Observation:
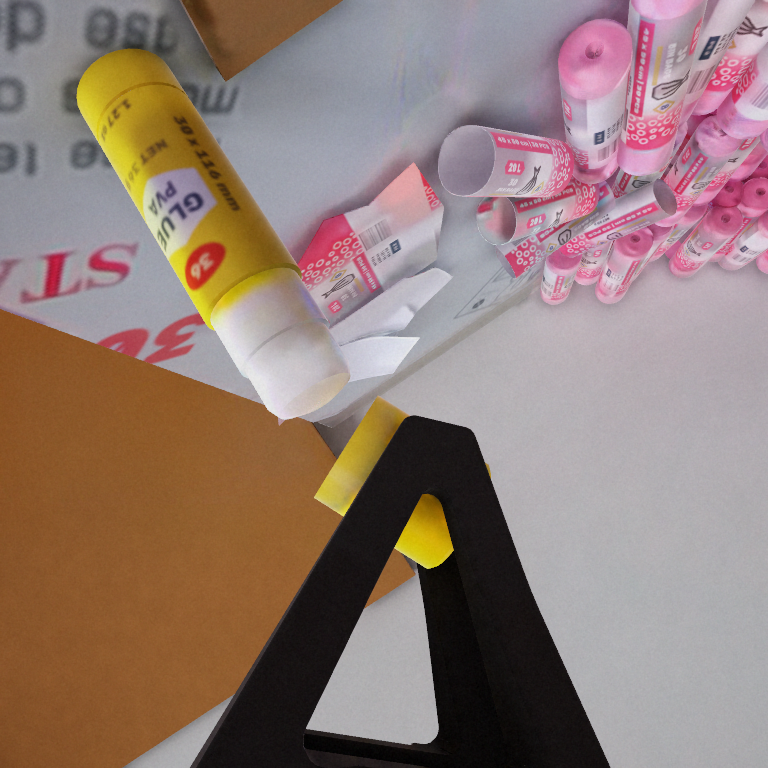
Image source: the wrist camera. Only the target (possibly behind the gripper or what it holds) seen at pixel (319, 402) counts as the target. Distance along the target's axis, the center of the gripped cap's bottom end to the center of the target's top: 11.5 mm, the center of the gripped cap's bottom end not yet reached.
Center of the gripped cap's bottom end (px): [346, 445]
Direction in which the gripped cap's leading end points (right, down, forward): [-0.85, -0.53, 0.01]
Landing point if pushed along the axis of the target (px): [318, 402]

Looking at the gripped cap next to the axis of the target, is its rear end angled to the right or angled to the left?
Right

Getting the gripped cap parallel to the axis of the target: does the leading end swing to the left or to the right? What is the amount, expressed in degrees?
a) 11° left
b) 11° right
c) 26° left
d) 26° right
d

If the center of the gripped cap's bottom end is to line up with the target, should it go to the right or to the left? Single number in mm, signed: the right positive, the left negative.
0.1

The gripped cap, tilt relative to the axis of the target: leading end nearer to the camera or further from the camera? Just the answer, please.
Nearer

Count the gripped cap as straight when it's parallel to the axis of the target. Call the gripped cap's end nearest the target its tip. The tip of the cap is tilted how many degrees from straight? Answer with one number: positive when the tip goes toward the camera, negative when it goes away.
+9°
